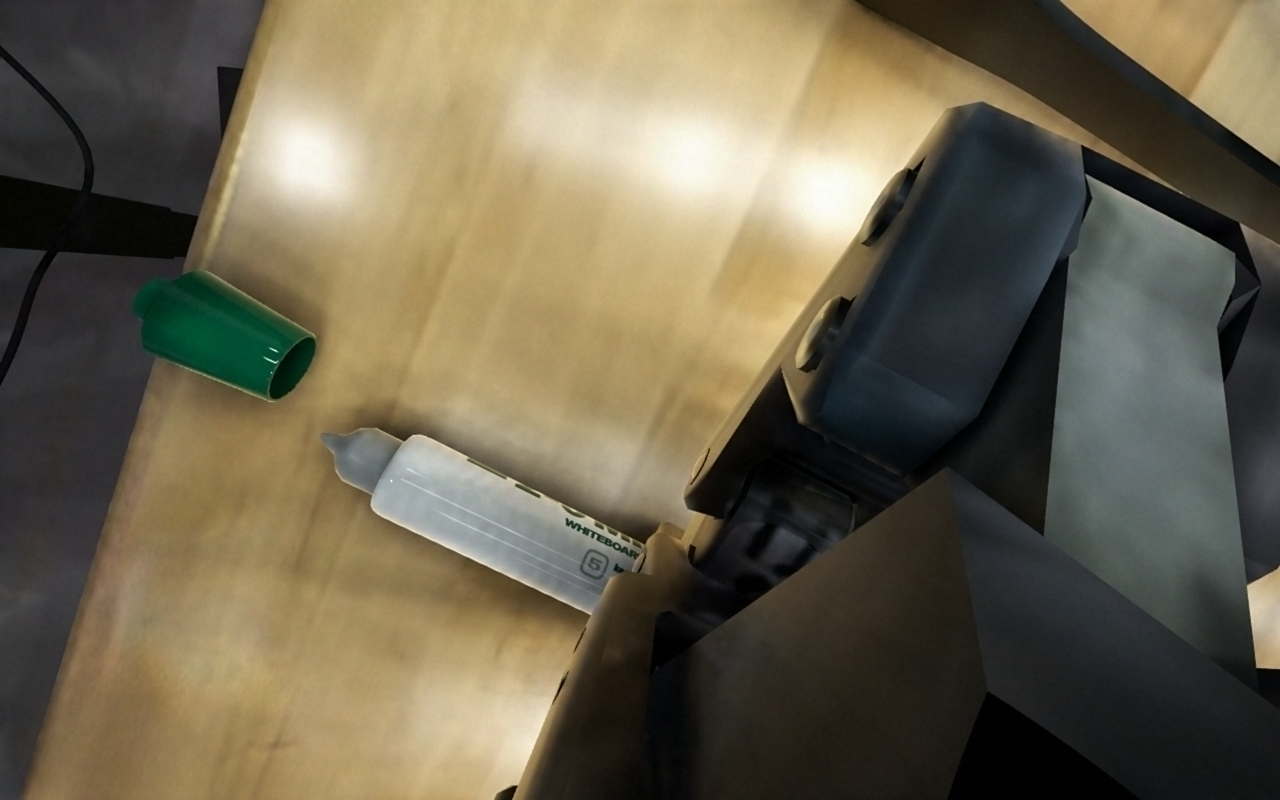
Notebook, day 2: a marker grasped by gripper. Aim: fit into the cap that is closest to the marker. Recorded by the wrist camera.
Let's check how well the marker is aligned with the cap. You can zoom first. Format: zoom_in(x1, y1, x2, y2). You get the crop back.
zoom_in(110, 210, 570, 670)
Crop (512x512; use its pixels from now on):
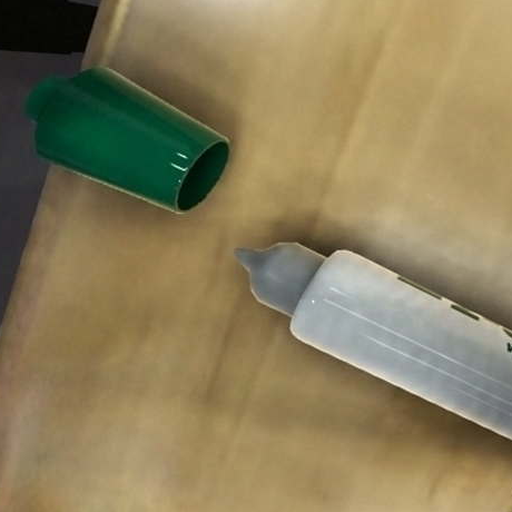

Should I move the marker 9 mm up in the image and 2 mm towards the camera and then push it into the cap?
Yes. It's already straight, so go ahead.

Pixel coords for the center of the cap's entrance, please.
[204, 175]

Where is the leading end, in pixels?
[235, 250]

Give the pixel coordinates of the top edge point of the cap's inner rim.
[226, 142]

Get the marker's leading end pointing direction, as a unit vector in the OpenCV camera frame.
[-0.87, -0.47, -0.15]

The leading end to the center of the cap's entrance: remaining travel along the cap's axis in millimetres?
10 mm

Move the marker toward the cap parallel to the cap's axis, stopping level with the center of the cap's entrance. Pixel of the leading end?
[178, 223]
